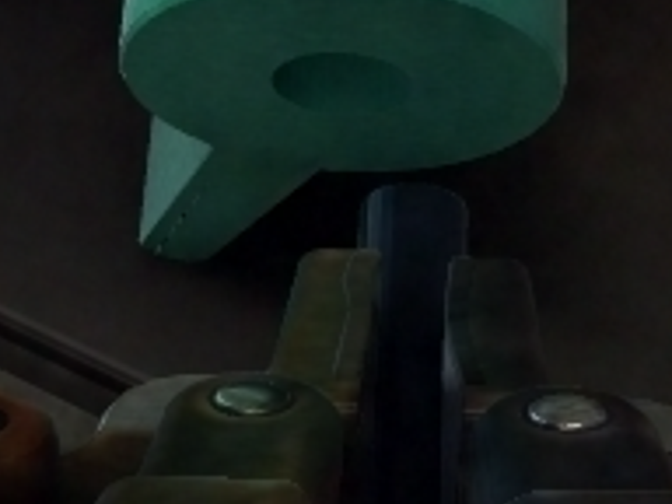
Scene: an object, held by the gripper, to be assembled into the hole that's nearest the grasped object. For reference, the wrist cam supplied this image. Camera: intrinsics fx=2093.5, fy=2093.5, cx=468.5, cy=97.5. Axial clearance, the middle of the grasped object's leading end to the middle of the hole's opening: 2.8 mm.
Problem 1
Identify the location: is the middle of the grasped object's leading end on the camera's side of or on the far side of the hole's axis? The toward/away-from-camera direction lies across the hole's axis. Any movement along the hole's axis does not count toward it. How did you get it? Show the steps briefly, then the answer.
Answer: Leading end at [413, 206], hole at [342, 84]
Gap along the axis ≈ 2.8 mm
Pushed straight in, it lands at [415, 178]
Its miss has a component of 89.9 px away from the camera
Scale that way ≈ 4.59 px/mm
Offset = 89.9 / 4.59 = 19.6 mm
=> Far side
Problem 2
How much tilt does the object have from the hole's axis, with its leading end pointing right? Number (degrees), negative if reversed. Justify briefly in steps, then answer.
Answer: Leading end at [413, 206]
20 mm back along its center line: [406, 405]
If it were straight, that would be at [403, 413]
The difference has a component of 2.2 px right
At about 11.26 px/mm, that's 2.2 / 11.26 = 0.2 mm
Its rear end leans asin(0.2 / 20) = 1° that way, so its leading end points left
=> -1
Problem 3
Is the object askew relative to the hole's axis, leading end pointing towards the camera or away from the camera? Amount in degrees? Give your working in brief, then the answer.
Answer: If it were straight, the object would be seen about 68° from end-on
It's seen about 62° from end-on
Its rear end leans 68 - 62 = 6° towards the camera, so its leading end points away from the camera
=> Away, 6 degrees
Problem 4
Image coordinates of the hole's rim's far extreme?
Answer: [342, 114]
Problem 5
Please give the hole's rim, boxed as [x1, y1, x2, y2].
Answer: [271, 52, 413, 114]
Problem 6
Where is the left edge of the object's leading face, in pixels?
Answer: [360, 203]
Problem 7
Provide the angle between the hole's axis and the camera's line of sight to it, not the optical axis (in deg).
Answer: 64 degrees
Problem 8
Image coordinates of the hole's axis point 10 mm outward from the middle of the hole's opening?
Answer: [335, 192]
